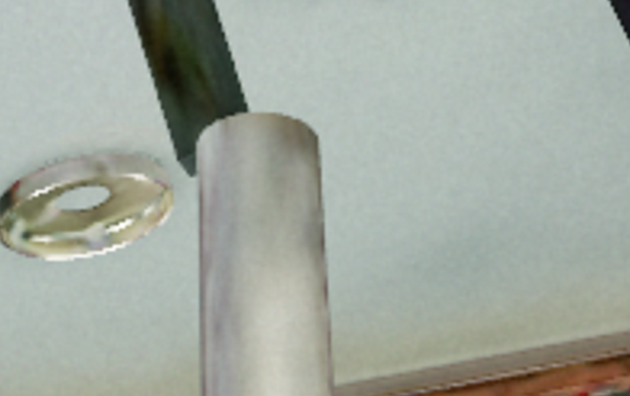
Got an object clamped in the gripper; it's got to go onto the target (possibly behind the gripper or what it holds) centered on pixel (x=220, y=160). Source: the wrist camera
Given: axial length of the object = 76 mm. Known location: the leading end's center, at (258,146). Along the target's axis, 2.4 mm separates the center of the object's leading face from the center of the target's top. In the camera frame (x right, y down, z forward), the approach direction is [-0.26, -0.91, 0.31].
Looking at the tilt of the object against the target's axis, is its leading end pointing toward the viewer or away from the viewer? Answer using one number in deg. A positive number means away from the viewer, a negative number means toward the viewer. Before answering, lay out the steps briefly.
If it were straight, the object would be seen about 64° from end-on
It's seen about 58° from end-on
Its tail end leans 64 - 58 = 6° toward the viewer, so its leading end points away from the viewer
Answer: 6
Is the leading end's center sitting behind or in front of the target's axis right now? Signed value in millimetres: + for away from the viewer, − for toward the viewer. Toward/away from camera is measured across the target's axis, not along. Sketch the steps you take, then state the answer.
Leading end at (258,146), target at (220,160)
Gap along the axis ≈ 2.4 mm
Pushed straight on, it lands at (252,125)
Its miss has a component of 25.0 px toward the viewer
Scale that way ≈ 4.4 px/mm
Offset = 25.0 / 4.4 = 5.7 mm
Answer: -5.7
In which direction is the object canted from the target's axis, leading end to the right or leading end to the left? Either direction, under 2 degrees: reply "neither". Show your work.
Leading end at (258,146)
20 mm back along its center line: (264,327)
If it were straight, that would be at (310,327)
The difference has a component of 44.2 px to the left
At about 10.47 px/mm, that's 44.2 / 10.47 = 4.2 mm
Its tail end leans asin(4.2 / 20) = 12° that way, so its leading end points to the right
Answer: right
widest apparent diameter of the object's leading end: 122 px
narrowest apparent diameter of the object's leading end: 65 px
